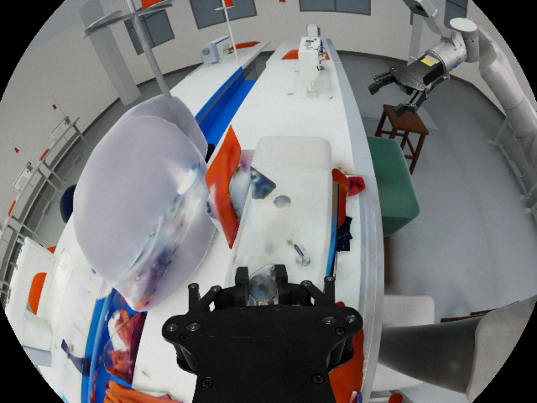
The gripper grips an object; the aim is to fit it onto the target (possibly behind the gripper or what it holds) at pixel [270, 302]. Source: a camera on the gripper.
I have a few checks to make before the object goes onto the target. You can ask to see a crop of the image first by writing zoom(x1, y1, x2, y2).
zoom(220, 250, 320, 350)
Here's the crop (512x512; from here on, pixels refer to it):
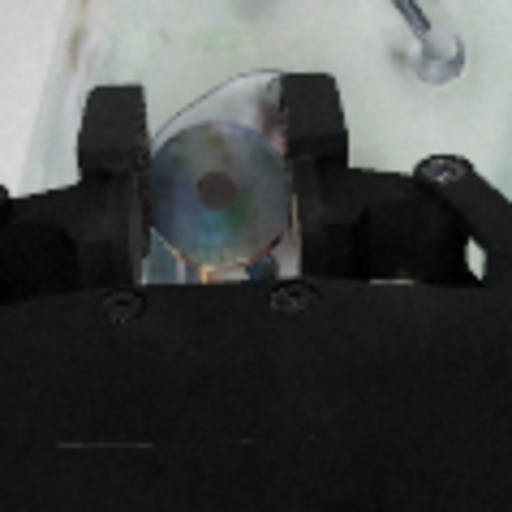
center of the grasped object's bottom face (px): [220, 202]
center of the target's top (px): [261, 268]
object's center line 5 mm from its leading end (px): [219, 197]
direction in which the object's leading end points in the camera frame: [0.02, 0.55, 0.84]
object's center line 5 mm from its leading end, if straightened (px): [214, 197]
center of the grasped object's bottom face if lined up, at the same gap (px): [238, 253]
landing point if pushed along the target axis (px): [245, 223]
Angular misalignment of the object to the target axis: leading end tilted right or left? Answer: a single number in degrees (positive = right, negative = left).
-7
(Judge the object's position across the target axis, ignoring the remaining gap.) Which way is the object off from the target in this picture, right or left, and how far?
Left, 2.7 mm
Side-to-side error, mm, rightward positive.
-2.7 mm
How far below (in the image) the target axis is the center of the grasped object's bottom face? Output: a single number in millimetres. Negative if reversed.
-7.9
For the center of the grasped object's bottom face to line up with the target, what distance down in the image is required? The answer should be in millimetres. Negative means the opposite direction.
7.9
